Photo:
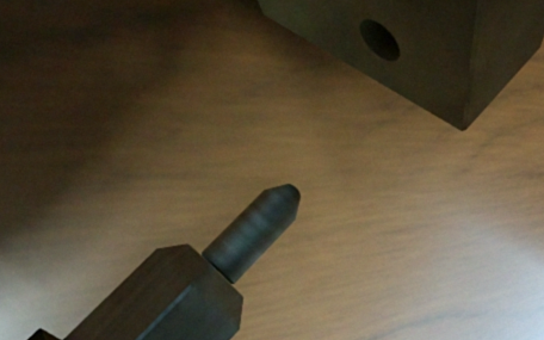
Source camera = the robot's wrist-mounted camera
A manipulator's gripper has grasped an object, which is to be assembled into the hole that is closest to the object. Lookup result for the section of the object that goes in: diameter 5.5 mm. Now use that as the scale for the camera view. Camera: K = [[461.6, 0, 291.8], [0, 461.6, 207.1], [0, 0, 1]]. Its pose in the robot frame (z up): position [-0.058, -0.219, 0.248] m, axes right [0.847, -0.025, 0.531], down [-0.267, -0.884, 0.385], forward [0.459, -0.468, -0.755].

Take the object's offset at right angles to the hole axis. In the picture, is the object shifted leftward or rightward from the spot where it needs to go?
It's shifted rightward.
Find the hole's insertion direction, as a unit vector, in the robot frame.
[0.82, 0.58, 0.00]
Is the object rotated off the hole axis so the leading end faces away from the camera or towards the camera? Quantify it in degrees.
6 deg away
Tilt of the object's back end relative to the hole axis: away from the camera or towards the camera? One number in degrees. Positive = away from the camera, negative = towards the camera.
-6
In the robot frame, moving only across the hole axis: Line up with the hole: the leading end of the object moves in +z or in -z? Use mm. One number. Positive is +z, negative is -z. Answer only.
-3.7
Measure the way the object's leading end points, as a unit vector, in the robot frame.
[0.86, 0.50, -0.07]
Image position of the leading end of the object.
(295, 188)
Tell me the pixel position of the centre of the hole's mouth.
(379, 40)
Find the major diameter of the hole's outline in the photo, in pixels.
52
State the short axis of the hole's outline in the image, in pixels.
25
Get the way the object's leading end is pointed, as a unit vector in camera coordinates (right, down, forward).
[0.68, -0.70, 0.22]
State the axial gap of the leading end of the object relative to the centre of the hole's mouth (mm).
22.1
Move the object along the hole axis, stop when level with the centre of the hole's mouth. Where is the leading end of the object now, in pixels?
(409, 67)
